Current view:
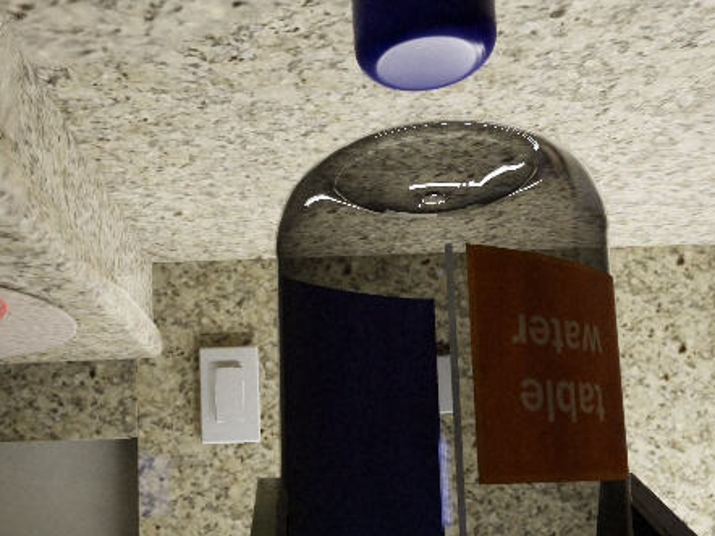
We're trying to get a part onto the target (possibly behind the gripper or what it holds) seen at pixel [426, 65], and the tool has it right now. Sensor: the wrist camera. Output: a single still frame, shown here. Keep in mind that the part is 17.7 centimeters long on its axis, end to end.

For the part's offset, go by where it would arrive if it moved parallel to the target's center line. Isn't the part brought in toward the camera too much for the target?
No

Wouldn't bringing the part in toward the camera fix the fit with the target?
Yes
